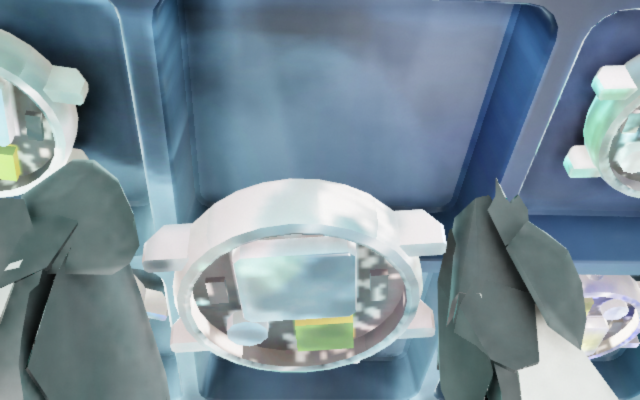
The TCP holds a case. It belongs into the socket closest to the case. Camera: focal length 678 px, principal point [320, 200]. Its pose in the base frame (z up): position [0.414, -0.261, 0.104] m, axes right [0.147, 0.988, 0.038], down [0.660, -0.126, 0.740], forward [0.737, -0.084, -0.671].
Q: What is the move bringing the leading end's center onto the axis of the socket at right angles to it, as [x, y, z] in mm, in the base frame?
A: [1.1, 8.3, 0.0]

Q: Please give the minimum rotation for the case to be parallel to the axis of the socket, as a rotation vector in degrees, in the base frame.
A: [1, 4, 0]

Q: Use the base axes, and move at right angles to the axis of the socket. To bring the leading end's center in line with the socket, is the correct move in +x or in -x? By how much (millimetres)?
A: +x, 1 mm

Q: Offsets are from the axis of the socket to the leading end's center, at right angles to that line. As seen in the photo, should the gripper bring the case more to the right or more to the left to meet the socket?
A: It should bring it more to the right.

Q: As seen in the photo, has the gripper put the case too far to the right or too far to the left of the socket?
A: It has put it too far to the left.

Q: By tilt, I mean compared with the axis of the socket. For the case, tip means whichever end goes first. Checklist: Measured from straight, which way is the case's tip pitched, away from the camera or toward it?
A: The tip is pitched 4° away from the camera.

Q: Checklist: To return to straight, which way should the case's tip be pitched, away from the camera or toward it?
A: The tip should be pitched 4° toward the camera.

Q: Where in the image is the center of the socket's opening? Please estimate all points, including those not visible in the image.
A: [342, 152]

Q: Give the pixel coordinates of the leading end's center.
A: [297, 258]

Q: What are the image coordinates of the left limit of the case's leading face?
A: [183, 264]

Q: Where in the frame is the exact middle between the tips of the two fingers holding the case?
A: [296, 235]

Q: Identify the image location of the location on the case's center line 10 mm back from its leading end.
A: [299, 309]

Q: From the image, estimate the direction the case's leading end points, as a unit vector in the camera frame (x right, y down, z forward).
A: [-0.05, -0.70, 0.72]

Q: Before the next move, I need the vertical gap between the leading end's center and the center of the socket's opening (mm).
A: 24 mm

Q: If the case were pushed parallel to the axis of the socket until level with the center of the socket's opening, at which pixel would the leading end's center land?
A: [295, 154]

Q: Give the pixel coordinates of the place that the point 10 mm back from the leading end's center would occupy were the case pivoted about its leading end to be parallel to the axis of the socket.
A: [299, 311]
